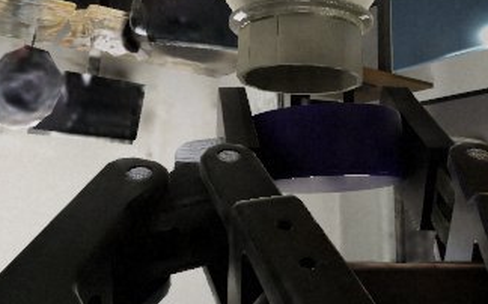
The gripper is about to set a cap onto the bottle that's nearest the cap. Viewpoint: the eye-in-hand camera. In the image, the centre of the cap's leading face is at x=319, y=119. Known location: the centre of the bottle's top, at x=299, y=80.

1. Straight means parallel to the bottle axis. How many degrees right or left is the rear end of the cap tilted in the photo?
4.7° right.
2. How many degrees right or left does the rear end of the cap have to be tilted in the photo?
4.7° left.
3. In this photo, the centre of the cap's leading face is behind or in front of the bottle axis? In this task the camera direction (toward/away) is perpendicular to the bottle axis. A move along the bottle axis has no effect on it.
In front
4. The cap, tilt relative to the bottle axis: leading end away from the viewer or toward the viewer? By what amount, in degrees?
Away, 1.5°
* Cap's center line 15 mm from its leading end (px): x=324, y=178
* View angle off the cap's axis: 77.9°
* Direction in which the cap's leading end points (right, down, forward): [-0.01, -0.93, 0.36]
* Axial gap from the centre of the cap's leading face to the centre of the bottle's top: 12.0 mm
